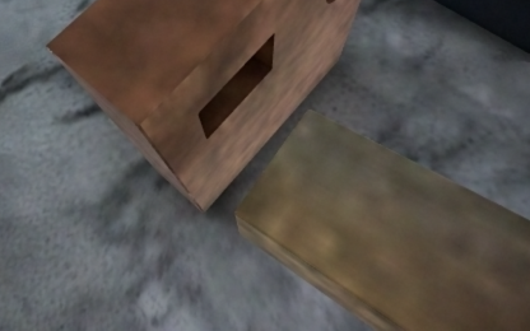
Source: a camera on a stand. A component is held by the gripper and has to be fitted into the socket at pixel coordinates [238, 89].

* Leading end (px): (272, 172)
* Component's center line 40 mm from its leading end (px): (491, 304)
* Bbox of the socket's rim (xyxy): [197, 32, 274, 140]
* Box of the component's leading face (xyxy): [233, 107, 308, 234]
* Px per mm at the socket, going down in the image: 3.9
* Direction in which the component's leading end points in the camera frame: [-0.79, -0.47, 0.40]
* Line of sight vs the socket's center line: 70.9 degrees
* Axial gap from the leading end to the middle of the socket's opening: 23 mm
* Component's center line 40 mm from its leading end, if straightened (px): (467, 326)
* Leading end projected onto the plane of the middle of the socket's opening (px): (190, 107)
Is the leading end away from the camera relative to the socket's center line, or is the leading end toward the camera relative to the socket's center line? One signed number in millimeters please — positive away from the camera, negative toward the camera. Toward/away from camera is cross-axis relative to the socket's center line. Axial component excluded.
-19
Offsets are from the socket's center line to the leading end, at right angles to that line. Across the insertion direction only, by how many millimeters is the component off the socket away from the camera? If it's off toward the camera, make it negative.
-19 mm
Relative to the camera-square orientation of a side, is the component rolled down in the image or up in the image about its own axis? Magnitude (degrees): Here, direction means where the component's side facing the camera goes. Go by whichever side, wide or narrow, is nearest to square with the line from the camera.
Up, 19.9 degrees
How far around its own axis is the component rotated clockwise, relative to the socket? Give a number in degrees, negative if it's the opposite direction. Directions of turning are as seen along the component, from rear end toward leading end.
5.3
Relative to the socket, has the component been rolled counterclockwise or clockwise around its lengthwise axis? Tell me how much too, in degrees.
Clockwise, 5.3 degrees
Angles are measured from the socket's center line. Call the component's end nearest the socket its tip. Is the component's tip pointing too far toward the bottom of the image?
Yes
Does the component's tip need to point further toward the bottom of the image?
No
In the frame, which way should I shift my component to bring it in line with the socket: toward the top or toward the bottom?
top
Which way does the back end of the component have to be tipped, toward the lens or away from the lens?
Away from the lens
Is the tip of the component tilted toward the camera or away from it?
away
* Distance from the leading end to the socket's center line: 21 mm
